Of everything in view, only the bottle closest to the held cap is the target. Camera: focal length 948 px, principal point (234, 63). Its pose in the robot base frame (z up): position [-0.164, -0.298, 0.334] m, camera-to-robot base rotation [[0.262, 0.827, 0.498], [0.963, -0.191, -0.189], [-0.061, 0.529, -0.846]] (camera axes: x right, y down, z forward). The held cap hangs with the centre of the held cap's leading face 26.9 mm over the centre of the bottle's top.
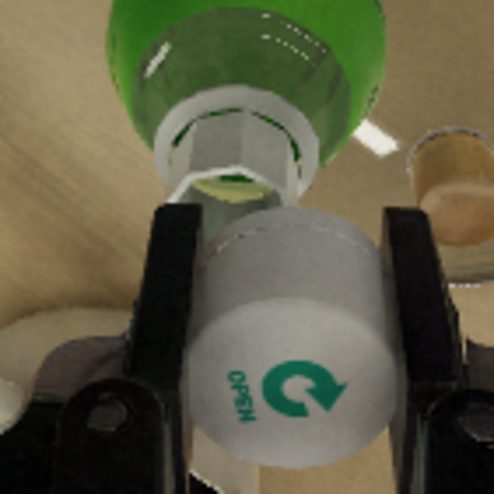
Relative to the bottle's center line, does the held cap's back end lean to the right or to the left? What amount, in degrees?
0.1 deg right

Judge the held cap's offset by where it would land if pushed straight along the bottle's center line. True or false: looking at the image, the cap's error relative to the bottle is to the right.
True

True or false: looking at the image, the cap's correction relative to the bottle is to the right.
False

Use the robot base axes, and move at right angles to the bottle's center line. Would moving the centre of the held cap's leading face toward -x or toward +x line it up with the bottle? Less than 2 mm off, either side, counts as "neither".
+x

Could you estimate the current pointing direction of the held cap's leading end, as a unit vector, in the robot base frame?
[0.10, -0.03, -0.99]

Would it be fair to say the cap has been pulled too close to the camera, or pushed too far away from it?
pulled

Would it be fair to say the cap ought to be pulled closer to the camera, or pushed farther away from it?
pushed

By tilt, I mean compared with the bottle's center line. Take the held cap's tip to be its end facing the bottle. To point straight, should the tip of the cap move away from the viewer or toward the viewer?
toward

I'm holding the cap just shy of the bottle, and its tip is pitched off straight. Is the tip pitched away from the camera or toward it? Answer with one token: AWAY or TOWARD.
AWAY

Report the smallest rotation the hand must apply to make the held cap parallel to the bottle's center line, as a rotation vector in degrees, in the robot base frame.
[2, 6, 0]

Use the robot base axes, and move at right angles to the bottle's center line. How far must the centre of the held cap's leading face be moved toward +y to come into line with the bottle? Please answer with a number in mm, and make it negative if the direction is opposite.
-13

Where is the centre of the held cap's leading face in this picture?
(291, 287)

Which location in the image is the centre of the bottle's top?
(230, 219)

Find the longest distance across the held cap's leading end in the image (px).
199

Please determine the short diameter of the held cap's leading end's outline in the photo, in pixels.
157

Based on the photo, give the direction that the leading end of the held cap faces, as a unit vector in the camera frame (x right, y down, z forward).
[0.06, -0.43, 0.90]

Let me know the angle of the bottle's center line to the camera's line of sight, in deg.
41.5

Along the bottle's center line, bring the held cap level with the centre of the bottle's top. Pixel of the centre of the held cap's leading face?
(292, 175)

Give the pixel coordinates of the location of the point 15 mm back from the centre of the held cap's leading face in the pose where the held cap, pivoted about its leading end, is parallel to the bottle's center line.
(289, 367)

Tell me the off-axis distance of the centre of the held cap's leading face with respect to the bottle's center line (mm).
15
